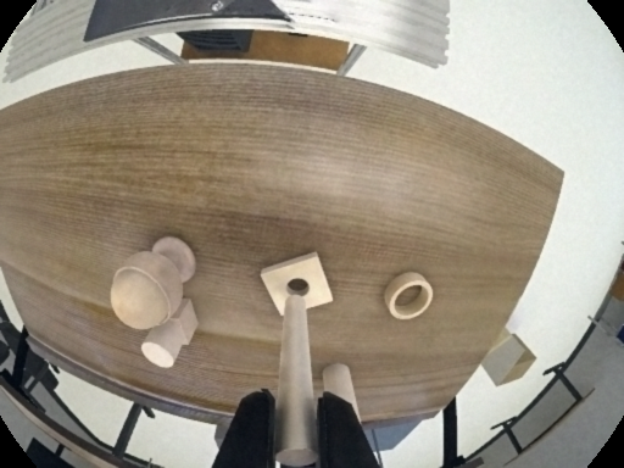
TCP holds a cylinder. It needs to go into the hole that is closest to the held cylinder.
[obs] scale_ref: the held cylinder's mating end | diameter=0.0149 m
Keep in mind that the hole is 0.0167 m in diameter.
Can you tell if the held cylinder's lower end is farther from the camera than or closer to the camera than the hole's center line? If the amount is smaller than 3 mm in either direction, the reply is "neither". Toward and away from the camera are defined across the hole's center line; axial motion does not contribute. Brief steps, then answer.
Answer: Leading end at (295, 303), hole at (297, 288)
Gap along the axis ≈ 17.5 mm
Pushed straight in, it lands at (295, 290)
Its miss has a component of 2.1 px farther from the camera
Scale that way ≈ 1.07 px/mm
Offset = 2.1 / 1.07 = 2.0 mm
=> neither

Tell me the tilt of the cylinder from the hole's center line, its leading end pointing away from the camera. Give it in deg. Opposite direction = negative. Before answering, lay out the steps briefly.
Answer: If it were straight, the cylinder would be seen about 37° from end-on
It's seen about 27° from end-on
Its rear end leans 37 - 27 = 10° closer to the camera, so its leading end points farther from the camera
=> +10

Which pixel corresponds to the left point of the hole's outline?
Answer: (286, 288)

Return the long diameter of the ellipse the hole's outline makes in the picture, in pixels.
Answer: 22 px

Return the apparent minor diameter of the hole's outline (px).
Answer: 18 px

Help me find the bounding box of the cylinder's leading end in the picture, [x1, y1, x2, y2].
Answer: [284, 294, 305, 312]

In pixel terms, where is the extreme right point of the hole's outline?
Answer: (309, 288)

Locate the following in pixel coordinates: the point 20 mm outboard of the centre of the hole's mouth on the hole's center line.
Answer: (298, 303)

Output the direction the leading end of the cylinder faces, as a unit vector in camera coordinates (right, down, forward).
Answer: [-0.07, -0.19, 0.98]

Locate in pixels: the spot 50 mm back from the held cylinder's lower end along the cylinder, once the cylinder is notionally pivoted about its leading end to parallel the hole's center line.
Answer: (295, 356)
